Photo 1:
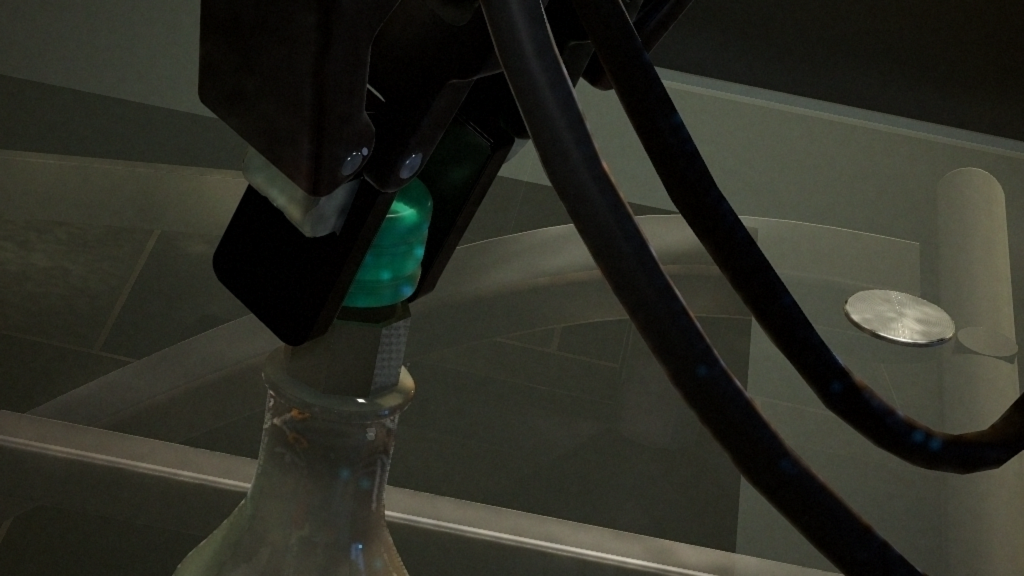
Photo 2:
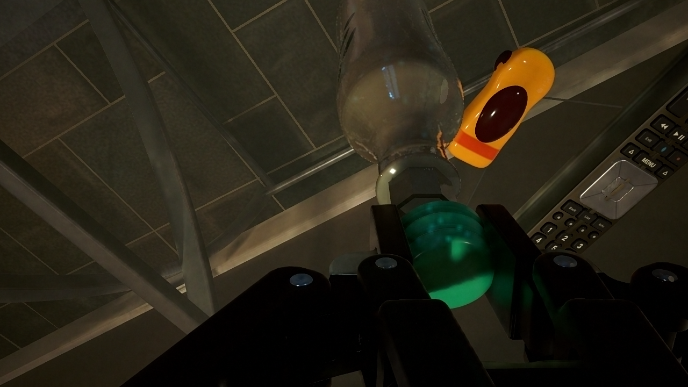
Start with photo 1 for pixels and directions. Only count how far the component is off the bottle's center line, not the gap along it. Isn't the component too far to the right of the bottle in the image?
No

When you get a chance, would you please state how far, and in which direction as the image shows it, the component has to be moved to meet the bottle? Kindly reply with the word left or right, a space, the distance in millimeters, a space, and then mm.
right 2.6 mm

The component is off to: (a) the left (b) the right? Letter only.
a

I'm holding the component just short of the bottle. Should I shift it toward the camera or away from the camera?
I should shift it away from the camera.
